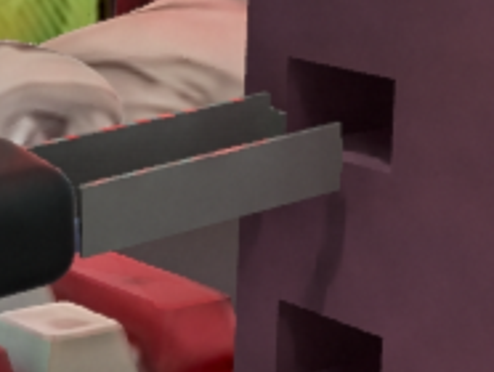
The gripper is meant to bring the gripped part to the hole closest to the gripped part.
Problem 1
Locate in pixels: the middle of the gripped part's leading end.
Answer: [306, 138]

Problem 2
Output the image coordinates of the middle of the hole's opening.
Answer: [337, 113]

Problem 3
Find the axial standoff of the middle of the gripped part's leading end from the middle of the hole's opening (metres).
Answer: 0.0022 m

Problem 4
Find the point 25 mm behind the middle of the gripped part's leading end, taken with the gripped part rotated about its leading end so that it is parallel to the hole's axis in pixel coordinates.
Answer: [86, 174]

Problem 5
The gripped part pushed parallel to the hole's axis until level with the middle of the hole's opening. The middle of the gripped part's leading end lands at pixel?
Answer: [323, 135]

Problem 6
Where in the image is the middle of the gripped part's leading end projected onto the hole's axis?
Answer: [320, 115]

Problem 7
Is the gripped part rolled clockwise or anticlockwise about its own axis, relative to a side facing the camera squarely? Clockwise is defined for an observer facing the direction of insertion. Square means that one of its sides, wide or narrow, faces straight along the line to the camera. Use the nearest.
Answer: Clockwise

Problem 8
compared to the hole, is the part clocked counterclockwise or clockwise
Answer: clockwise

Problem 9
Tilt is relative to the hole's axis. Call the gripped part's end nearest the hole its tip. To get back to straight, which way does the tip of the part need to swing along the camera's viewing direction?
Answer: Away from the camera

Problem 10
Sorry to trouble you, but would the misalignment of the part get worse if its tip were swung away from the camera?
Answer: No
